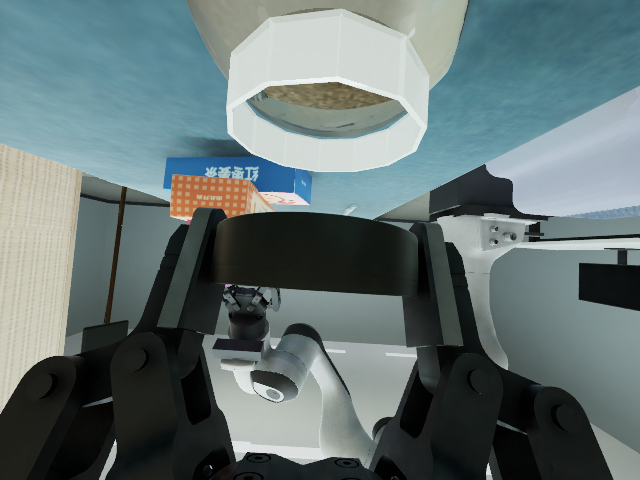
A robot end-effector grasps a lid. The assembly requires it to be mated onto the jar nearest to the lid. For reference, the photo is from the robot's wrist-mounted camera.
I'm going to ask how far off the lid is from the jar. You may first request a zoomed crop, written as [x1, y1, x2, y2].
[100, 20, 480, 400]
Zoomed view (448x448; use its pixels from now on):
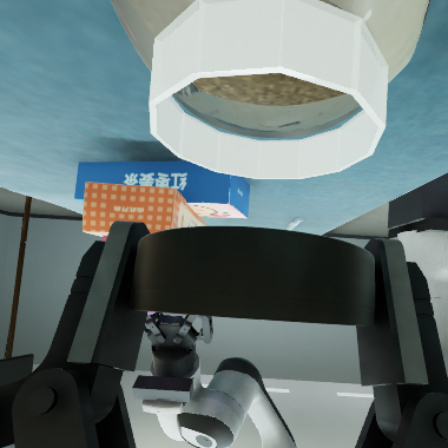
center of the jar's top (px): (264, 144)
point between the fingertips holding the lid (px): (257, 247)
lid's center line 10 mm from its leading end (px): (254, 293)
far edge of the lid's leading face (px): (255, 274)
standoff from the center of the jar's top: 29.9 mm
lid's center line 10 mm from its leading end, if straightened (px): (254, 293)

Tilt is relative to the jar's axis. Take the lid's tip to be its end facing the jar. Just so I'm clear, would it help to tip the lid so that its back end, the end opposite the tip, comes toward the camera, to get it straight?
No

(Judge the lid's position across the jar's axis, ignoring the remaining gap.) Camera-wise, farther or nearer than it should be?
Farther
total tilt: 8 deg
